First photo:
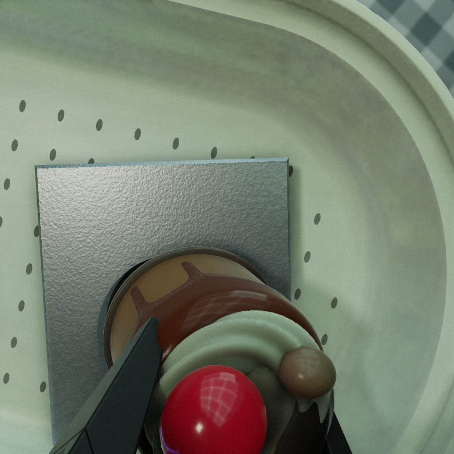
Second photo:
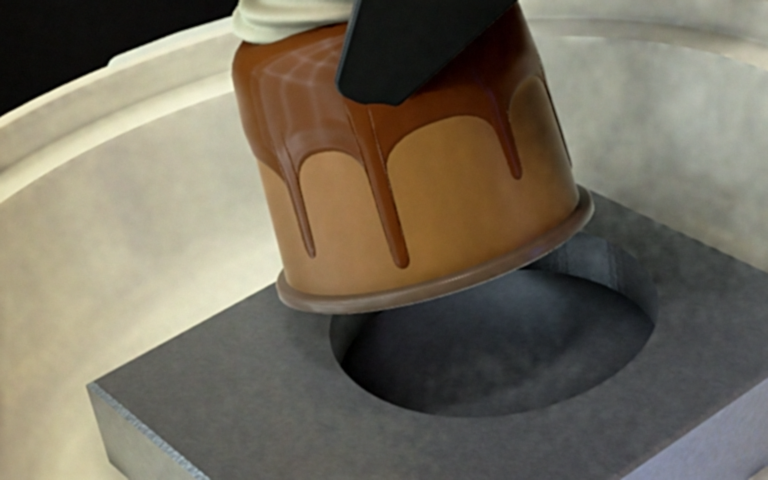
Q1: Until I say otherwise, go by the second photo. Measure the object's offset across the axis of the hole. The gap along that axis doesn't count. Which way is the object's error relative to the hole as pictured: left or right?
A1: Left
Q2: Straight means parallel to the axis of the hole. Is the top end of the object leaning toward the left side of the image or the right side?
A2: Left side
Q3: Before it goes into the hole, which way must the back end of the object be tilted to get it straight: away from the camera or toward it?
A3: The back end must be tilted 17° toward the camera.
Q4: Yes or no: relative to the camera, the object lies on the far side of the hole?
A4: Yes
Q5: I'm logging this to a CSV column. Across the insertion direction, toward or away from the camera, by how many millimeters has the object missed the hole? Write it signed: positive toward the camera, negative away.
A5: -2
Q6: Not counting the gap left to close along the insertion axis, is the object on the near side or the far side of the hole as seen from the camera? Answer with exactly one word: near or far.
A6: far
